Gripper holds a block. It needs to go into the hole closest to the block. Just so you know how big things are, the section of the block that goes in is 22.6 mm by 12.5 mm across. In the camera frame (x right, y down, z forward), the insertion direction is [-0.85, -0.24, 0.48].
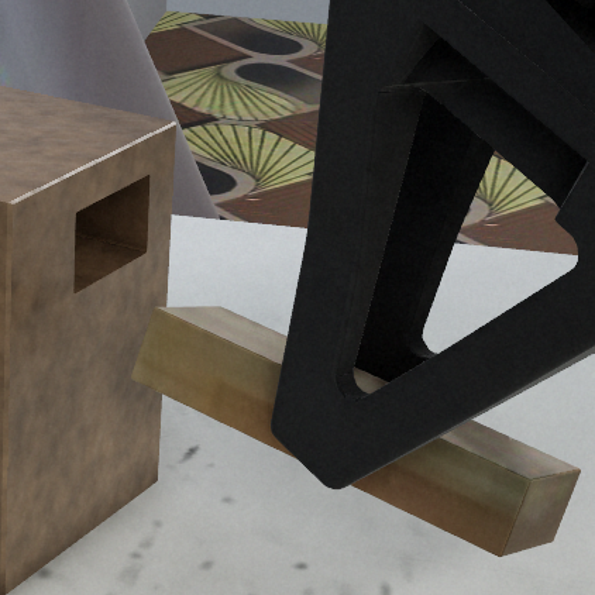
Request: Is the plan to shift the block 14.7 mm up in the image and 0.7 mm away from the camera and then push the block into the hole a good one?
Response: No. Tilt the block's rear end 9 degrees up in the image, pivoting on its leading end. Turn it 17 degrees counterclockwise, as seen from its rear end. Then make that move, and guide it straight in.
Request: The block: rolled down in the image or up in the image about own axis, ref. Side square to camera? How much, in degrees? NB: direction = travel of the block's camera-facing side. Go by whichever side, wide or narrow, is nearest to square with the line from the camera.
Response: Down, 13 degrees
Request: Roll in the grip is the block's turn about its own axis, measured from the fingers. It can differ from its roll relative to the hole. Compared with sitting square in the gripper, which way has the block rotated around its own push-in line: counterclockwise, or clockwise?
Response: It has rotated clockwise, by 6 degrees.
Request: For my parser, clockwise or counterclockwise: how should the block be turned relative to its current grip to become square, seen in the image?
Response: counterclockwise
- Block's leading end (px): (175, 341)
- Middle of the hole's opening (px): (112, 233)
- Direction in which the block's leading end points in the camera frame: [-0.78, -0.39, 0.49]
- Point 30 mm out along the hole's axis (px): (273, 271)
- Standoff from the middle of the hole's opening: 16.5 mm
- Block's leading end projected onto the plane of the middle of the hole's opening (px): (89, 318)
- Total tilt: 9 degrees
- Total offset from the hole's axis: 14.8 mm
